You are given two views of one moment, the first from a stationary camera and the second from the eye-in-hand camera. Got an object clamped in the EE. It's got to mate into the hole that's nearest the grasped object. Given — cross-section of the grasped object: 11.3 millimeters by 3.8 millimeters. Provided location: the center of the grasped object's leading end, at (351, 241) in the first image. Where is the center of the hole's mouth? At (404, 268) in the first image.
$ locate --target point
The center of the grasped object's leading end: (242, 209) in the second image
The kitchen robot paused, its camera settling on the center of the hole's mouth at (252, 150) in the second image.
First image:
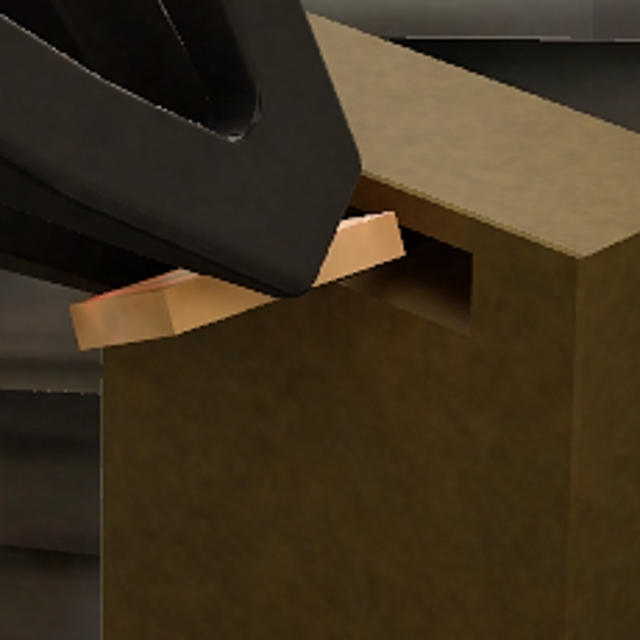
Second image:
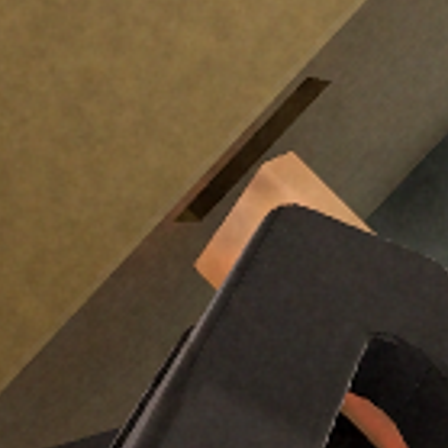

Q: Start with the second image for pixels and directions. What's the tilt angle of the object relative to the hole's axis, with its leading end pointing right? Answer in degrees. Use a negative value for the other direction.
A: 0
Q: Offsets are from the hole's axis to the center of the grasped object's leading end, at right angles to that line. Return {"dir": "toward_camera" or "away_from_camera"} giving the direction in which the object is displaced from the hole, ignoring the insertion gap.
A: {"dir": "toward_camera"}
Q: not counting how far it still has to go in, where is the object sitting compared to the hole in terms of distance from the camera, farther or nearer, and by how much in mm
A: nearer, 2 mm
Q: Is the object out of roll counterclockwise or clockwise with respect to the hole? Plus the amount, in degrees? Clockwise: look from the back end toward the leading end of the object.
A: 25° counterclockwise
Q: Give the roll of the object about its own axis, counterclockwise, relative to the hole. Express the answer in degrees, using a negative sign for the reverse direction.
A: +25
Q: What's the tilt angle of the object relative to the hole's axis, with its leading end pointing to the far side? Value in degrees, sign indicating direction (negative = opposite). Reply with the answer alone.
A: +5
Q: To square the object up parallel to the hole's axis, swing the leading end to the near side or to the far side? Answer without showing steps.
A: Near side
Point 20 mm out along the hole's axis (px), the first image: (241, 340)
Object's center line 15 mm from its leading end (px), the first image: (232, 282)
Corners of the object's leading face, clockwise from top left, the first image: (299, 228), (394, 211), (405, 254), (310, 270)
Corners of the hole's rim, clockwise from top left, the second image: (307, 76), (331, 81), (200, 221), (171, 222)
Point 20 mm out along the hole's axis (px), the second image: (436, 335)
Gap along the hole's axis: 3 mm
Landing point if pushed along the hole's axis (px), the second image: (215, 181)
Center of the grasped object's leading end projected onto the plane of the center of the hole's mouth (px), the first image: (375, 230)
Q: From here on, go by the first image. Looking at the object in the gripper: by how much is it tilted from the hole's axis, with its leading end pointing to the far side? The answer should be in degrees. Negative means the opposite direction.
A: +3
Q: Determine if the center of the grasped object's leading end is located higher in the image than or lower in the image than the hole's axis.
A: Higher
